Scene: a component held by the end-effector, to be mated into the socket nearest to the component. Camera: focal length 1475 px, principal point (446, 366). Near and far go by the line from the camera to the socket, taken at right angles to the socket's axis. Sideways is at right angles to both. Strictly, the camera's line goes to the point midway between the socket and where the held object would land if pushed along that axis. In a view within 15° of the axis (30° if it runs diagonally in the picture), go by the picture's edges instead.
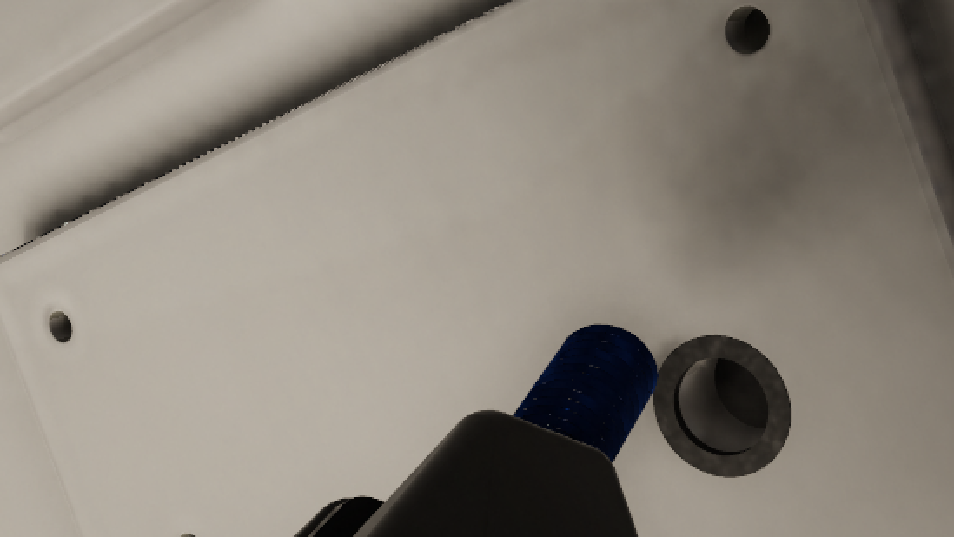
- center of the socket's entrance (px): (720, 407)
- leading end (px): (608, 366)
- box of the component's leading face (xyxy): [560, 321, 658, 411]
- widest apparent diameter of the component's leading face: 102 px
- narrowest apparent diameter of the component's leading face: 83 px
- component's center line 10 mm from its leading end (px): (568, 430)
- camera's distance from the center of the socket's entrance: 13.0 cm
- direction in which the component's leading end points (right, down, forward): [0.39, -0.48, 0.79]
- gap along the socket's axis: 12.9 mm
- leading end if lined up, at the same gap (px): (656, 448)
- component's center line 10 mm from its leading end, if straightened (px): (548, 398)
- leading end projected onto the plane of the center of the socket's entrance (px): (675, 332)

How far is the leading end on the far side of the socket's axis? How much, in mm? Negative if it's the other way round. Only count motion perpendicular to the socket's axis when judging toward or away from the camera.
0.0

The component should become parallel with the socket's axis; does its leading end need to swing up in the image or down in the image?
down
